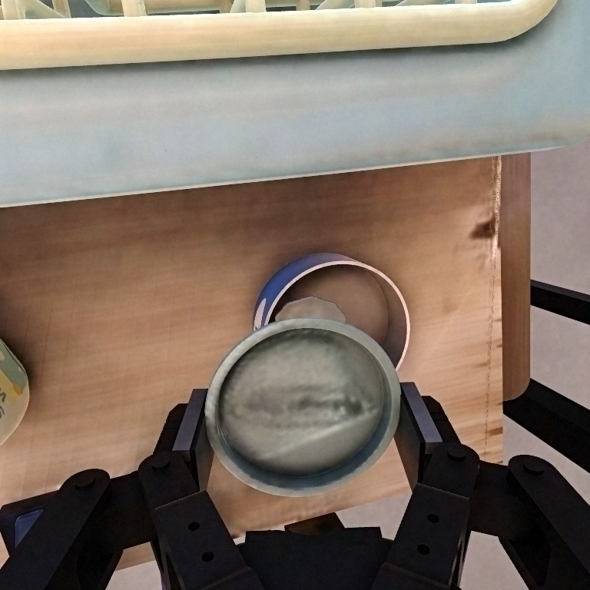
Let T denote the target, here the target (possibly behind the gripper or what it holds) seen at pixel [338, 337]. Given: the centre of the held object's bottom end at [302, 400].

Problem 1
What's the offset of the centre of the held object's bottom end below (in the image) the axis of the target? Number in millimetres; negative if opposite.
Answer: 13.1
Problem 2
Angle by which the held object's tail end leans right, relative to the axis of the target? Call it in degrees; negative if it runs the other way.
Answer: -7
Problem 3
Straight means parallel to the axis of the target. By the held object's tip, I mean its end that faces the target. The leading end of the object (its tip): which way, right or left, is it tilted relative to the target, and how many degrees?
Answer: Right, 7°
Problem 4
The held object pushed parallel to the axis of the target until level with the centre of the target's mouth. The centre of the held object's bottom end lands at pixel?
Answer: [285, 373]
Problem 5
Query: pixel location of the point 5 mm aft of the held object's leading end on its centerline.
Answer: [304, 407]
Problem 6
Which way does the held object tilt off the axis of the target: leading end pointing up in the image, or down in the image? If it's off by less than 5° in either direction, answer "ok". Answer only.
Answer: ok
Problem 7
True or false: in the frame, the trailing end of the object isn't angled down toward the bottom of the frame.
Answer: False
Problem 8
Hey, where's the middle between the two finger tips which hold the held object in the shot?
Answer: [304, 408]
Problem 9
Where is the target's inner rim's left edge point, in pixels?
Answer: [264, 343]
